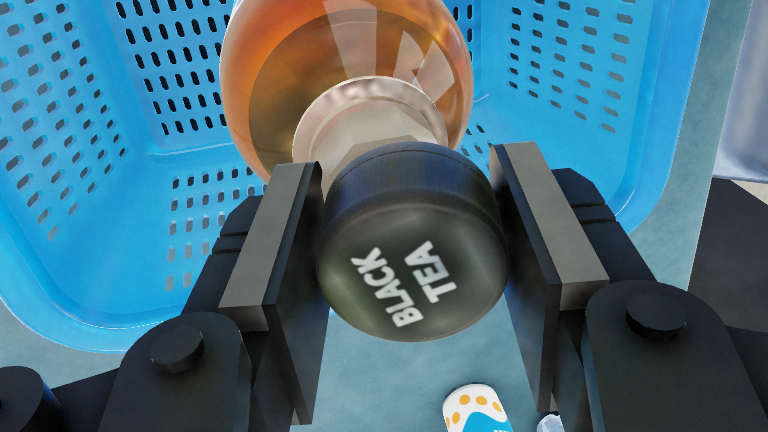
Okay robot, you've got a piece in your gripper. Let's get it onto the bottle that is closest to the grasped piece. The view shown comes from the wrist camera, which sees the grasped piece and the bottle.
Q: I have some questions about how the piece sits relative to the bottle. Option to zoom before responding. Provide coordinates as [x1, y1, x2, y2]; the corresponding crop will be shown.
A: [260, 80, 530, 350]
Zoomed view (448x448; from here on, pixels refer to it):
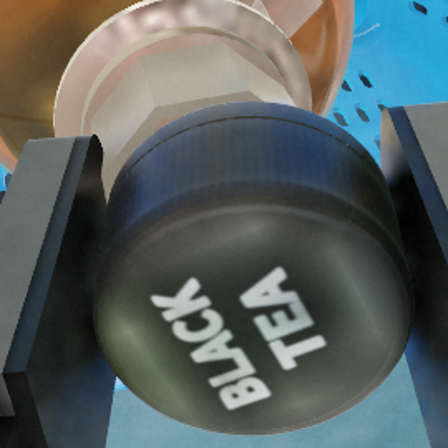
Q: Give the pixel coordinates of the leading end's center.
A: (249, 229)
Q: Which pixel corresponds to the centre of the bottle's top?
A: (212, 196)
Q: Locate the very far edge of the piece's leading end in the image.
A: (287, 333)
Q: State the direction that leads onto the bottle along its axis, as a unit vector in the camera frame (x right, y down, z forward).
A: [-0.18, -0.54, 0.82]
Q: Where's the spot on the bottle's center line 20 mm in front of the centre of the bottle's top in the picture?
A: (255, 312)
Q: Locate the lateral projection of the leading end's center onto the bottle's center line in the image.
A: (219, 215)
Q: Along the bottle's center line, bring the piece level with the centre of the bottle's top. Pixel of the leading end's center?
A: (241, 210)
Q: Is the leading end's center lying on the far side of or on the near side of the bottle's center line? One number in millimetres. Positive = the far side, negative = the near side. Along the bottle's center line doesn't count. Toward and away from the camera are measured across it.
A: 3.0
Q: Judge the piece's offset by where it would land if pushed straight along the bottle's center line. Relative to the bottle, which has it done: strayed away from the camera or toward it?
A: away
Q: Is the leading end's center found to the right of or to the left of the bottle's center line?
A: right
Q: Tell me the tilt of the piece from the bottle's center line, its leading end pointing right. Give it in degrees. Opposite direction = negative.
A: 11
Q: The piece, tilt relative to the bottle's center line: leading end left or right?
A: right
